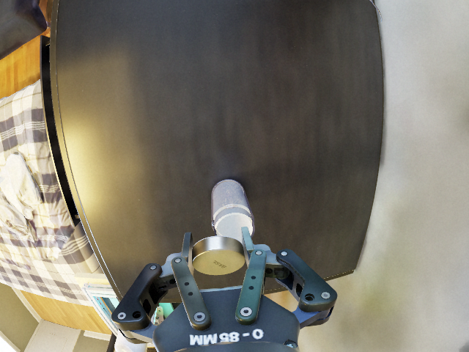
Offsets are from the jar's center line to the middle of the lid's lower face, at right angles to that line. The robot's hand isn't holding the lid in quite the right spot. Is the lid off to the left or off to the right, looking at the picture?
It's off to the left.
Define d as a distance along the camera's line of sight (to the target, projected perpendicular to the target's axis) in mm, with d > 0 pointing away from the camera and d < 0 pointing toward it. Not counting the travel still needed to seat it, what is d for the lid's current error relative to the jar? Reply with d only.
3
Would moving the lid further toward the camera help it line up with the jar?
Yes
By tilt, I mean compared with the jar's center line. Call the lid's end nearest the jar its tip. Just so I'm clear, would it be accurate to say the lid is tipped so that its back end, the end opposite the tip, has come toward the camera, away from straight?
No
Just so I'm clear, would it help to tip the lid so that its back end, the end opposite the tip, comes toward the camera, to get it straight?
Yes
